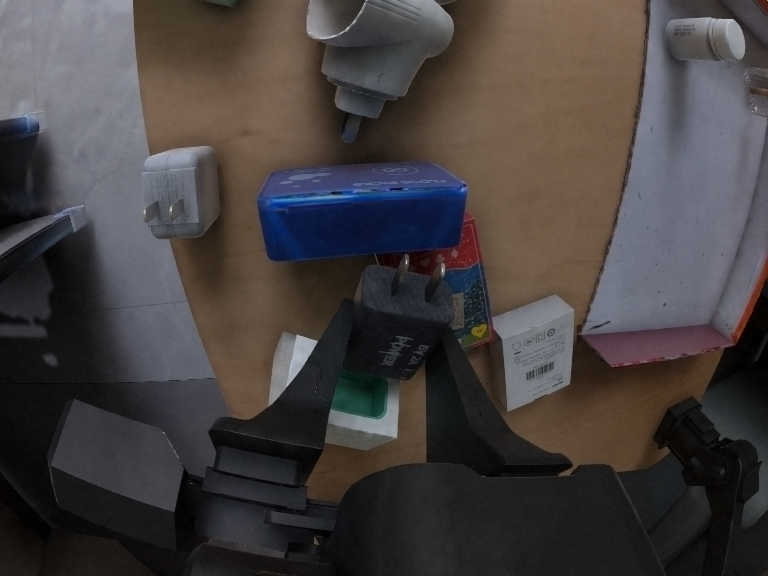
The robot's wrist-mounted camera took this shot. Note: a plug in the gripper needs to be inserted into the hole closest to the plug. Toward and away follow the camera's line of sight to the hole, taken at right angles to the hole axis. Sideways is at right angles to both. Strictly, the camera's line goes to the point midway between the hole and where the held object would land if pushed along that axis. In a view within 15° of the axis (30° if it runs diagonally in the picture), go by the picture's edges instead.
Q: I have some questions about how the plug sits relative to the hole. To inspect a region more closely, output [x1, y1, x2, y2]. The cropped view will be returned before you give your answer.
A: [240, 210, 510, 480]
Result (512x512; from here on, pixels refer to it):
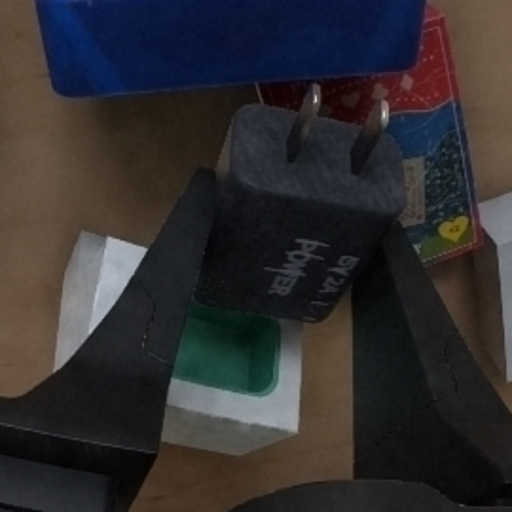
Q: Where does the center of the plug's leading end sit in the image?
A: [260, 277]
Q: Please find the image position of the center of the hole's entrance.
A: [211, 339]
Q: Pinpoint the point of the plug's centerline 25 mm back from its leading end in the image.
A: [291, 217]
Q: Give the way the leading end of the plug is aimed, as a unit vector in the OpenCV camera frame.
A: [-0.27, 0.65, 0.71]
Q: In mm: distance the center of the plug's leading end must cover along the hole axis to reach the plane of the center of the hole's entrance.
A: 24 mm
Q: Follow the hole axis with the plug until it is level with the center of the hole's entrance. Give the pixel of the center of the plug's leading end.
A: [220, 311]
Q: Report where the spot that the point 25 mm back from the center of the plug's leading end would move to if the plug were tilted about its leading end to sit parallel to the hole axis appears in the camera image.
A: [312, 232]
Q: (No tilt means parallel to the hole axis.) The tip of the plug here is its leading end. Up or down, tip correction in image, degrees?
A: Up 12°
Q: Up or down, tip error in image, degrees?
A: Down 12°
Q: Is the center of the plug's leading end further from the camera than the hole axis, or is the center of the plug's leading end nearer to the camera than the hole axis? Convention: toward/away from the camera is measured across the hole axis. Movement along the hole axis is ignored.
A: Further
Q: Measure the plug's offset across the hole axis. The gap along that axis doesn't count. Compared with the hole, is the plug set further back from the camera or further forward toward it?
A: Further back
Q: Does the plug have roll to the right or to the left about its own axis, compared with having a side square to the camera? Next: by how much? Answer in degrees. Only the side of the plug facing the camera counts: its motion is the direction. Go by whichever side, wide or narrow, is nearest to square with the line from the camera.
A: 21° right
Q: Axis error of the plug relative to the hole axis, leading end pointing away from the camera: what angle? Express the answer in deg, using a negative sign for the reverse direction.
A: 3
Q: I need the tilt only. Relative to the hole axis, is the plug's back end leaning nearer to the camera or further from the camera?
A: Nearer
